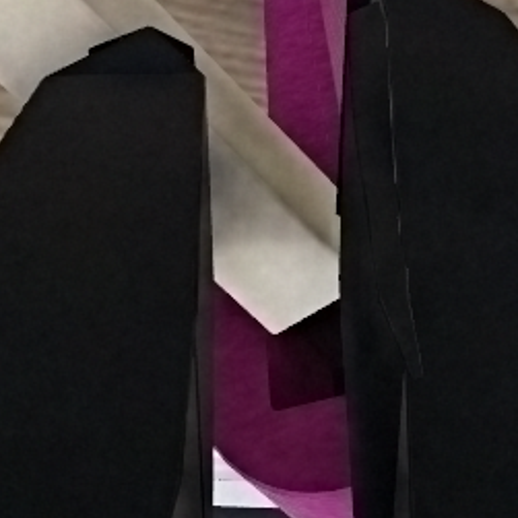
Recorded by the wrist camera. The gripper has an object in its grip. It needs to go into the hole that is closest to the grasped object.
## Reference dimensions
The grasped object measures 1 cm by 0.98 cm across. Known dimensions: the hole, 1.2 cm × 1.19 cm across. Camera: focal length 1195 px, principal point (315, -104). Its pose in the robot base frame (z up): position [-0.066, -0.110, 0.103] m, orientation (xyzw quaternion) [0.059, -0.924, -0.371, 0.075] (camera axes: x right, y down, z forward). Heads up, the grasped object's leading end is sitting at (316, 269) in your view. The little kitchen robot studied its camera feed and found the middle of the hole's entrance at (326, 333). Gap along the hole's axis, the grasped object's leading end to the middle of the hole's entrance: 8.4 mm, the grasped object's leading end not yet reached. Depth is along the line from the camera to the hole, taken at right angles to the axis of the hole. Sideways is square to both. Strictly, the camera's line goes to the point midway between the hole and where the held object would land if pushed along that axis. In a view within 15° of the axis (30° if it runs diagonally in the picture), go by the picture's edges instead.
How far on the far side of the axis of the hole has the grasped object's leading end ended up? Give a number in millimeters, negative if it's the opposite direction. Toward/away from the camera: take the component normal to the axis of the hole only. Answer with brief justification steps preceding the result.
Leading end at (316, 269), hole at (326, 333)
Gap along the axis ≈ 8.4 mm
Pushed straight in, it lands at (347, 308)
Its miss has a component of 3.8 px away from the camera
Scale that way ≈ 9.66 px/mm
Offset = 3.8 / 9.66 = 0.4 mm
Answer: 0.4
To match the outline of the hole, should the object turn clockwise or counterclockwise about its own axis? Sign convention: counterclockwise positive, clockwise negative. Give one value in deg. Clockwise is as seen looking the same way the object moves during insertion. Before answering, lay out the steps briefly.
Across its leading end, its midline runs from (272, 295) to (361, 243)
Matched to the hole, that would run from (272, 291) to (361, 247)
So it's rolled about 6° counterclockwise
Answer: -6
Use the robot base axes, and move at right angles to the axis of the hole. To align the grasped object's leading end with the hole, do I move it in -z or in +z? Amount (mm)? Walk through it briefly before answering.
Move right ≈ -2.9 mm, along [-0.75, -0.43, -0.50]
Move away from the camera ≈ -0.4 mm, along [0.44, 0.25, -0.87]
z: -2.9 × -0.5 + -0.4 × -0.87 = 1.8 mm
Answer: +z, 1.8 mm
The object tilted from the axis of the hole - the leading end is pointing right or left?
Right
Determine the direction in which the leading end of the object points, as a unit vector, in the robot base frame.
[-0.69, 0.67, 0.26]
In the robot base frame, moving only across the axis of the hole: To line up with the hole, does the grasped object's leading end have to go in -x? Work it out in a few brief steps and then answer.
Move right ≈ -2.9 mm, along [-0.75, -0.43, -0.50]
Move away from the camera ≈ -0.4 mm, along [0.44, 0.25, -0.87]
x: -2.9 × -0.75 + -0.4 × 0.44 = 2.0 mm
Answer: No
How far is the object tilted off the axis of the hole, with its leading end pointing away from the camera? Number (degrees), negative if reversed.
-22
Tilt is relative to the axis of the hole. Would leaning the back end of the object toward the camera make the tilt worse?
No
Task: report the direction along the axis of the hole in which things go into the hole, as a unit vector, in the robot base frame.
[-0.49, 0.87, 0.00]
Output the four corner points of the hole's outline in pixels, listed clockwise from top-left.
(262, 289), (377, 257), (396, 381), (270, 413)
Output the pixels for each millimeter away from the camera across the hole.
9.7
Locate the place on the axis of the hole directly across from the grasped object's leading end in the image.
(294, 294)
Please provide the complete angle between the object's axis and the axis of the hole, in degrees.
22°
